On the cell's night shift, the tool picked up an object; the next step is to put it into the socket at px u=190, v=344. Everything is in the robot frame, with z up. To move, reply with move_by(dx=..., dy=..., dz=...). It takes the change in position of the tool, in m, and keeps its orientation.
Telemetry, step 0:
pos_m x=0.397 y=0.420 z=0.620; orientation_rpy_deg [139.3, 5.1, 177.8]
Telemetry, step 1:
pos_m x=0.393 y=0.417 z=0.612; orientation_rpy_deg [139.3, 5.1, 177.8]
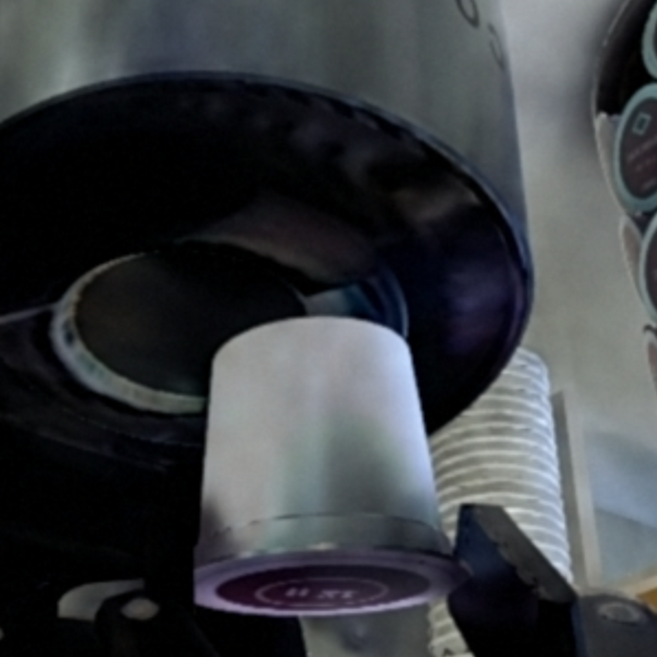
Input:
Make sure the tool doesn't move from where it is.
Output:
move_by(dx=0.000, dy=0.000, dz=0.000)
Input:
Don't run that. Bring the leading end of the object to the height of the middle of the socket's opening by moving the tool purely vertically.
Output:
move_by(dx=0.000, dy=0.000, dz=-0.007)
